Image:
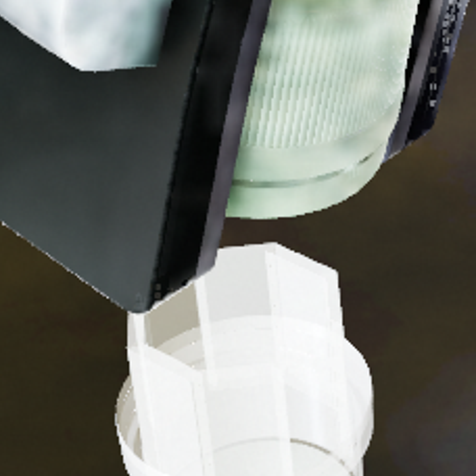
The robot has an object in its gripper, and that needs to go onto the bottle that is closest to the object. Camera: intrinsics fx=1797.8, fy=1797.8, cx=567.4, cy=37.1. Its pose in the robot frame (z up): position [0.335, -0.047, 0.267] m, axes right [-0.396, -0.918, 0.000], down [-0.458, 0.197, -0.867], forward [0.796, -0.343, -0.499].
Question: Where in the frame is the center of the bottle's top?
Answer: [234, 308]
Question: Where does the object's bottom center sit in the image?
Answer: [240, 125]
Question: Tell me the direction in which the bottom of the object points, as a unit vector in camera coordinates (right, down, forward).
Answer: [-0.22, 0.82, 0.53]
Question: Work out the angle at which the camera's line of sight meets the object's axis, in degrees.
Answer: 53
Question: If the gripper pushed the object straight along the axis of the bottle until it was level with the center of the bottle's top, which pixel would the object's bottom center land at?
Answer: [262, 326]
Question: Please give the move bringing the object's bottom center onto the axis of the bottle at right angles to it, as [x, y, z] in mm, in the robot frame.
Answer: [3.6, 1.6, 0.0]
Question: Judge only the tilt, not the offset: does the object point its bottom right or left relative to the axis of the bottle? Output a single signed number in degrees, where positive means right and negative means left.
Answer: -12
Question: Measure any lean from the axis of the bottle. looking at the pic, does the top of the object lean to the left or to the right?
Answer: right
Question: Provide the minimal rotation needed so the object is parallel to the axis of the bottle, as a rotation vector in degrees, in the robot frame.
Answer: [-11, 7, 0]
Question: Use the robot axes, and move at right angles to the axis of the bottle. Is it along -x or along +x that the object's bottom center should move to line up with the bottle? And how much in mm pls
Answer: 3.6 mm +x
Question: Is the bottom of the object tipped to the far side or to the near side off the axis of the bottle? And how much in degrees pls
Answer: 5° to the far side
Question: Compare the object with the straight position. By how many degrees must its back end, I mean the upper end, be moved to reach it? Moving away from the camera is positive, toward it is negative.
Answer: +5°
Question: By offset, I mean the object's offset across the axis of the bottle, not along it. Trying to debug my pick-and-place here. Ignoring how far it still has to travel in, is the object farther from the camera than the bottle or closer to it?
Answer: Closer
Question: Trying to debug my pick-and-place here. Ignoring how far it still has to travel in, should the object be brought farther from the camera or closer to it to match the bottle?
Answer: Farther
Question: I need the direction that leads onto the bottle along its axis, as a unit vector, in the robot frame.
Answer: [0.00, 0.00, -1.00]
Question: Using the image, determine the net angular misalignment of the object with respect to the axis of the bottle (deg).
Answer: 13
